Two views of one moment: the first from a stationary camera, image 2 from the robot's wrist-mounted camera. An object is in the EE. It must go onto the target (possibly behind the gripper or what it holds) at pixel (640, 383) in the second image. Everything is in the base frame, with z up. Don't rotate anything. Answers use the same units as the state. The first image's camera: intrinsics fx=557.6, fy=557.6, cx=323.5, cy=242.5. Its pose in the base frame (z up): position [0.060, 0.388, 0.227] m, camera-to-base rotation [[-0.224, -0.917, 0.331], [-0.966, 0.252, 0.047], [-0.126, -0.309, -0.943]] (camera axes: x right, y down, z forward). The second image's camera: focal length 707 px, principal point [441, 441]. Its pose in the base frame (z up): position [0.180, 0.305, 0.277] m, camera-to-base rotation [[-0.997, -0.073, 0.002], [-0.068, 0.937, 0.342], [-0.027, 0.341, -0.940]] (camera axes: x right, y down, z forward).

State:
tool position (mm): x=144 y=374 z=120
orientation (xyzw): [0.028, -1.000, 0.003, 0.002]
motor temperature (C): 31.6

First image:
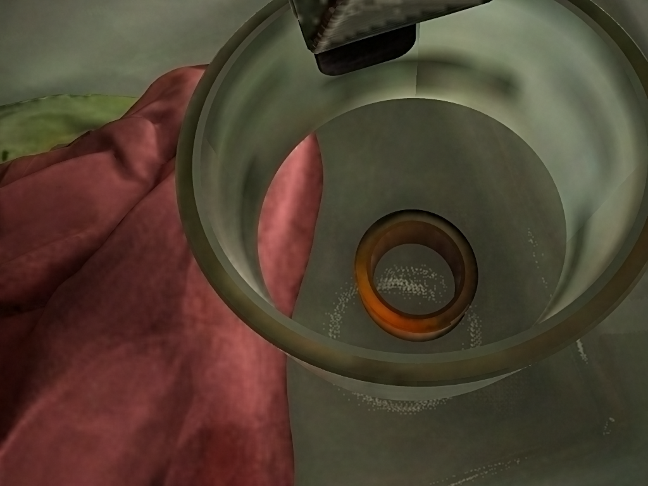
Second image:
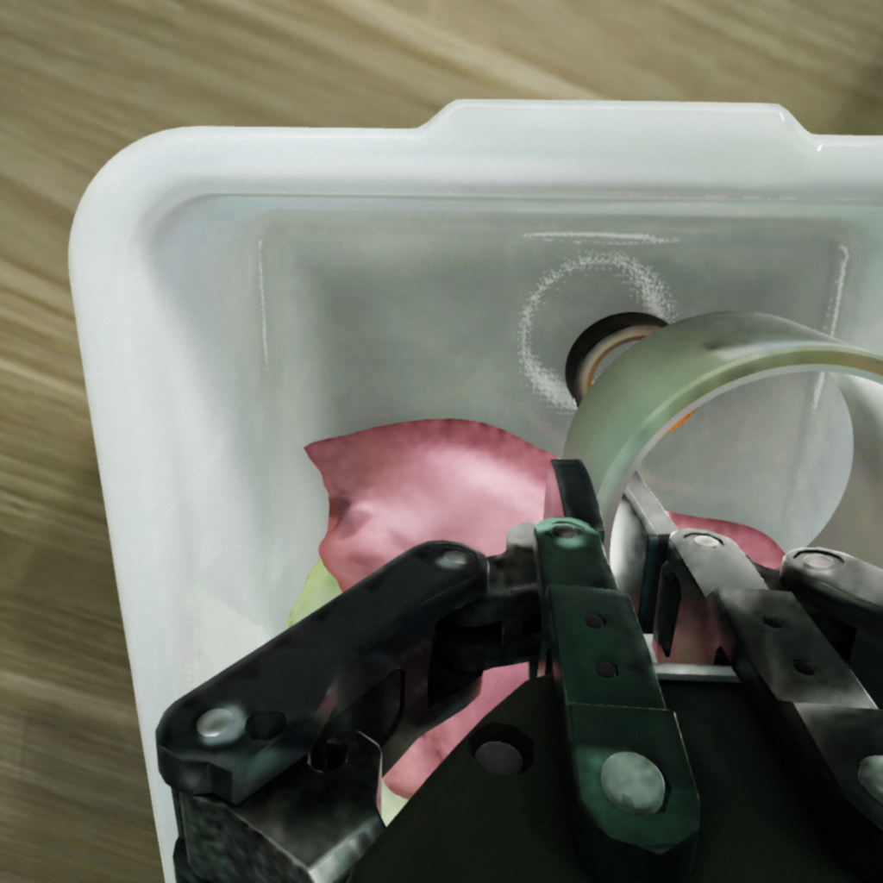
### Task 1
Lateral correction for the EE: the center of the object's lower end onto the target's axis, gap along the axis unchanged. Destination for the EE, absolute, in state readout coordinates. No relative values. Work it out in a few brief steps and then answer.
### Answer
Now at x=144 y=374 z=120
Move by x=6 y=-6 z=0
x: 144 + 6 = 150
y: 374 - 6 = 368
z: 120 + 0 = 120
So: x=150 y=368 z=120
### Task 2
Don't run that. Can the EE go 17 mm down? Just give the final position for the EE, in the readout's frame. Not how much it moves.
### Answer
x=144 y=374 z=103
